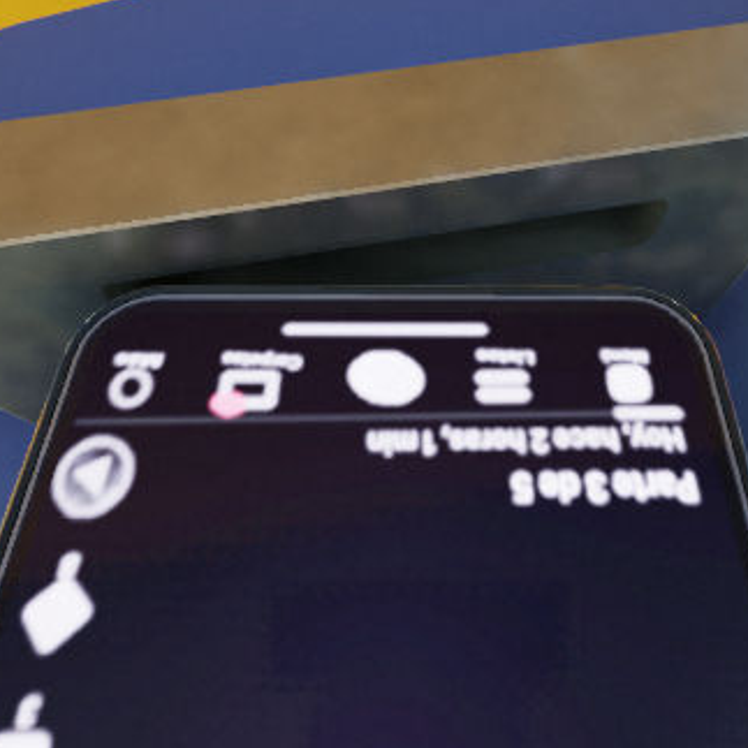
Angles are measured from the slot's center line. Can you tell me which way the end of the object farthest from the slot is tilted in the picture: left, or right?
Left
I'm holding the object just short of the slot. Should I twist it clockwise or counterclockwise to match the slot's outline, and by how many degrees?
Counterclockwise, 2.7 degrees.
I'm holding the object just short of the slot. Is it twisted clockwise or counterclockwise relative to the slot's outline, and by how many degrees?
Clockwise, 2.7 degrees.
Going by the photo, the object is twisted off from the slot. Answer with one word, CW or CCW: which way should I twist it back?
CCW
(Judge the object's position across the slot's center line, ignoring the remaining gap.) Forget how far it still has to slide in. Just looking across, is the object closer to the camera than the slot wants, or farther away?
closer
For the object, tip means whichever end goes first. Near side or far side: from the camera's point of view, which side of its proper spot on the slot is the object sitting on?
Near side
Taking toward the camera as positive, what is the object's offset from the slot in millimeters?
2.2 mm
